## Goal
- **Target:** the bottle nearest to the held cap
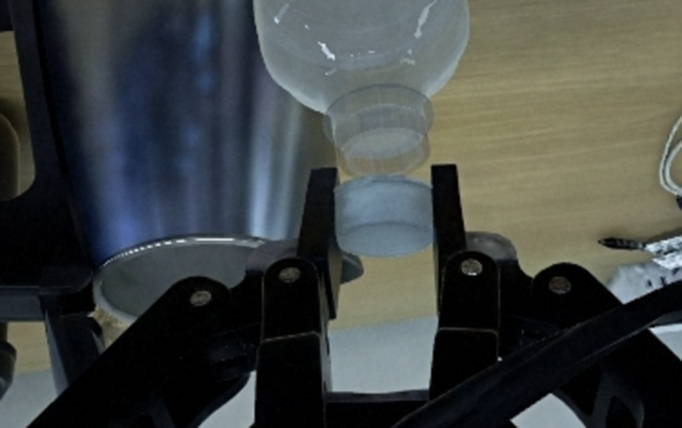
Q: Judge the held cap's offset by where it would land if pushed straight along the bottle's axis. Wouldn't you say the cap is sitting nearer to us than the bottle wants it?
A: No
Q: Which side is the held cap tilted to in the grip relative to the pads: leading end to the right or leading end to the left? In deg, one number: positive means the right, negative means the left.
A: 0
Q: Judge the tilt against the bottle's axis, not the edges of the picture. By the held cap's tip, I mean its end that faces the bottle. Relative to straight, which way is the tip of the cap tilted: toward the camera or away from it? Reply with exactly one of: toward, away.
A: toward
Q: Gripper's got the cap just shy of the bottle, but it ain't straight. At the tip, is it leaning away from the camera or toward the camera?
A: Toward
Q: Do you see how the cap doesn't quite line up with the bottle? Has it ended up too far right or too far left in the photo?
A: It's ended up too far left.
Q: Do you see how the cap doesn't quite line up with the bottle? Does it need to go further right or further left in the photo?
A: It needs to go further right.
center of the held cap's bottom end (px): [383, 198]
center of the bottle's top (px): [384, 156]
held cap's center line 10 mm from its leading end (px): [384, 233]
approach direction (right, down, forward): [-0.16, -0.87, 0.47]
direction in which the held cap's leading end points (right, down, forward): [-0.05, -0.92, 0.38]
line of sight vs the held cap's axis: 66°
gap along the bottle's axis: 11 mm
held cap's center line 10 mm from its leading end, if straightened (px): [389, 231]
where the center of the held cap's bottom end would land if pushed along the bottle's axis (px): [378, 162]
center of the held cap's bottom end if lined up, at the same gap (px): [390, 192]
